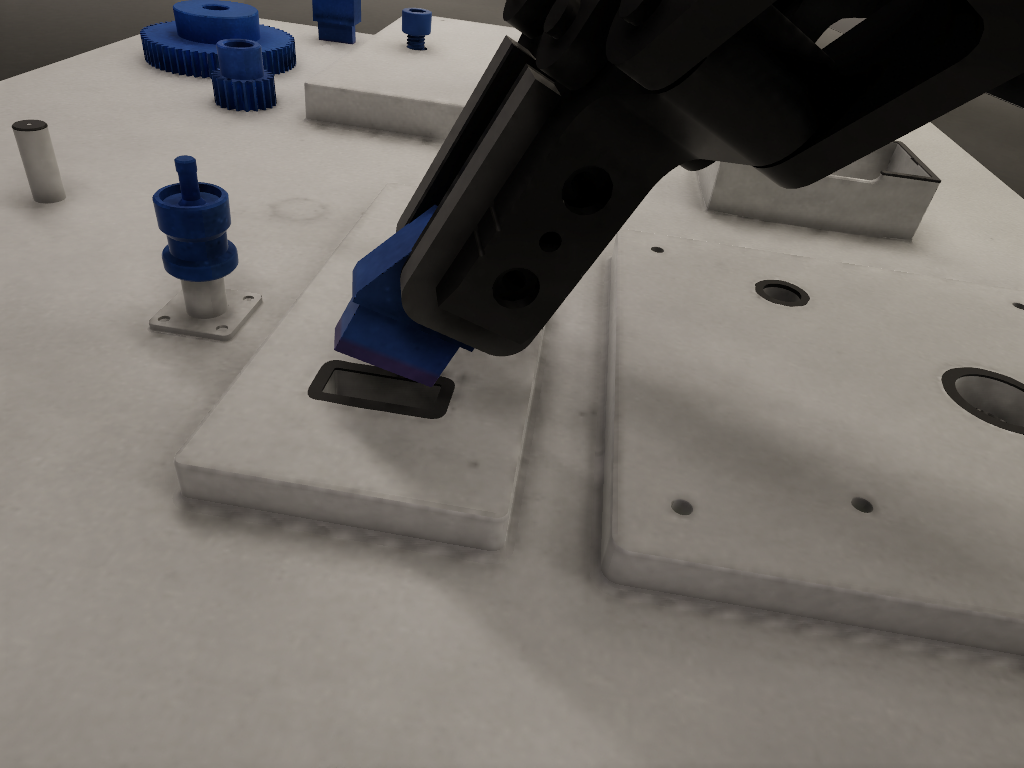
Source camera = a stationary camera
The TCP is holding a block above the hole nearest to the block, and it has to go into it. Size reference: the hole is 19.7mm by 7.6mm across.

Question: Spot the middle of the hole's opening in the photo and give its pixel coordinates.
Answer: (382, 388)
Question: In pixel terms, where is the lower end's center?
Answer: (383, 358)
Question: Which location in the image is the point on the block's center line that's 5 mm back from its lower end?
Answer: (397, 336)
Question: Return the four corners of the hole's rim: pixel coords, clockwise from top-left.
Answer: (334, 366), (442, 384), (433, 410), (320, 392)
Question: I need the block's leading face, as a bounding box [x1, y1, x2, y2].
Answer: [333, 328, 431, 388]
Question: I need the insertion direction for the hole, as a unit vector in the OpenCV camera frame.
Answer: [-0.10, 0.79, 0.60]
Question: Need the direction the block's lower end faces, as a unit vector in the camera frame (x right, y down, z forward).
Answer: [-0.54, 0.72, 0.44]
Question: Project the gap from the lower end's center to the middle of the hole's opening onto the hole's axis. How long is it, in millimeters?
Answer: 6 mm
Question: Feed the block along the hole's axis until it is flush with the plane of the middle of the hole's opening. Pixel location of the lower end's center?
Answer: (383, 387)
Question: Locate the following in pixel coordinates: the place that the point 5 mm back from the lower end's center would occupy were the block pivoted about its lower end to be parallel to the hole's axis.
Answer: (383, 334)
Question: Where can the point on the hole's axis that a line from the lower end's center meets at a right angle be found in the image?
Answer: (382, 359)
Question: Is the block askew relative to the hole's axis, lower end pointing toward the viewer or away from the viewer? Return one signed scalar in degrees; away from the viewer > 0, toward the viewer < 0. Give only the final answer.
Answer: -1.1
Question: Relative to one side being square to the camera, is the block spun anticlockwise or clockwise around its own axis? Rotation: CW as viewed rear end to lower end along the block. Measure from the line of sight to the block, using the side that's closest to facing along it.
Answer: Anticlockwise
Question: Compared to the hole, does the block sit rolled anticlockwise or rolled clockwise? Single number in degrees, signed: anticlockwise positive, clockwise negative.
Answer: +18.3
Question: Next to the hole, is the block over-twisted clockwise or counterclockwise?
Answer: counterclockwise
